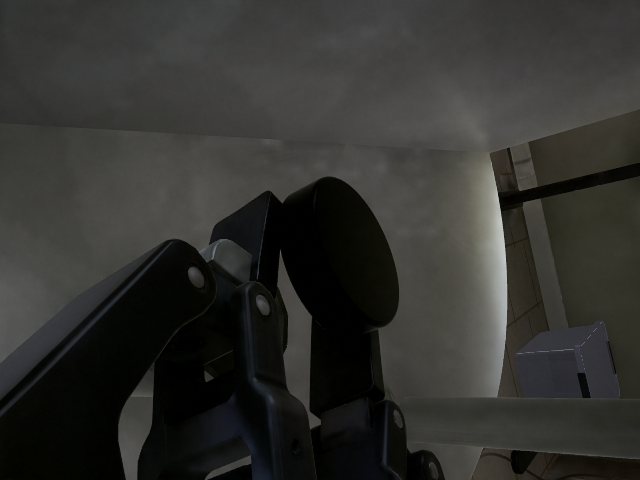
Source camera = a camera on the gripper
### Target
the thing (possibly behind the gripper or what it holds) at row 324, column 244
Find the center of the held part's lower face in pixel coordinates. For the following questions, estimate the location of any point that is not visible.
(326, 263)
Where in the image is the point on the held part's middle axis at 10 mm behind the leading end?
(355, 250)
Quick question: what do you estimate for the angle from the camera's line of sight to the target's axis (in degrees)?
41 degrees
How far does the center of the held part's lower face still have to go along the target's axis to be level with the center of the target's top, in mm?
28 mm
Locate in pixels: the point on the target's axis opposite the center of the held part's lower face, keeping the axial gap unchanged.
(311, 316)
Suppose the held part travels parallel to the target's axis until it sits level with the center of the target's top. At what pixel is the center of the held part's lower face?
(261, 276)
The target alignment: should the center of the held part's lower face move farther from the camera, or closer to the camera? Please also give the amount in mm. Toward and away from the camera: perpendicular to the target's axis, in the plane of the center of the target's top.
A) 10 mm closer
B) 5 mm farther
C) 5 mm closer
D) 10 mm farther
A
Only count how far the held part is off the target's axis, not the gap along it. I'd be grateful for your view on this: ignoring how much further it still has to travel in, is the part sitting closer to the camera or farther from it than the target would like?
farther
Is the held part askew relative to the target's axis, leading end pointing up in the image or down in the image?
down
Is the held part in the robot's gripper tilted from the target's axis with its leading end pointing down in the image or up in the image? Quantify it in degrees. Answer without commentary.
down, 11 degrees
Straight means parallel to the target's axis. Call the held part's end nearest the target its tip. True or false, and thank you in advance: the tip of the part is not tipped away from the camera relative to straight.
True
